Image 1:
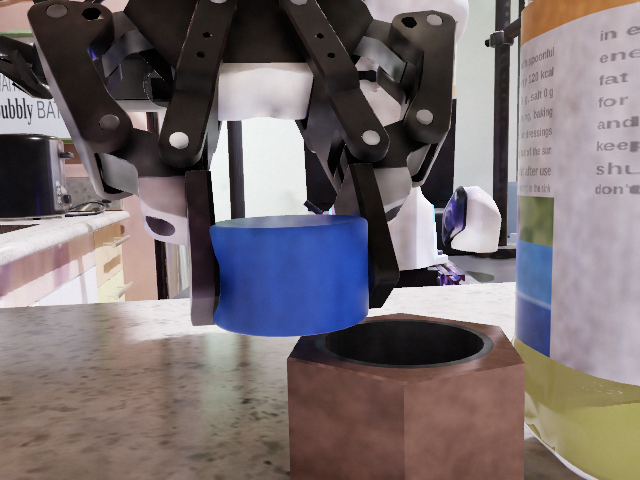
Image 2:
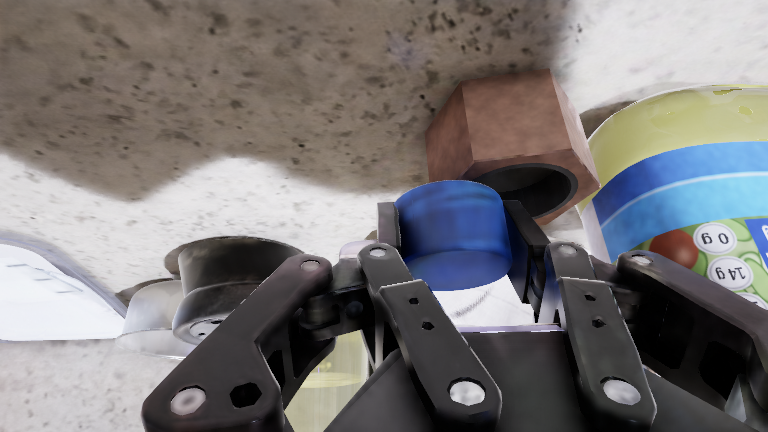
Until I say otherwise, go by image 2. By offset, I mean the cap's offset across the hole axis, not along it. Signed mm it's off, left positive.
27 mm
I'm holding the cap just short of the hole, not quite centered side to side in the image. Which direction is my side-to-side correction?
Rightward.
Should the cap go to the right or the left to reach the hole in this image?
The right
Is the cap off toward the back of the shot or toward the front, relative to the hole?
Toward the front
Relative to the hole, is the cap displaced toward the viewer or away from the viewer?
Toward the viewer
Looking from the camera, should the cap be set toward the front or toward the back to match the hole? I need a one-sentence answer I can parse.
It should be set toward the back.
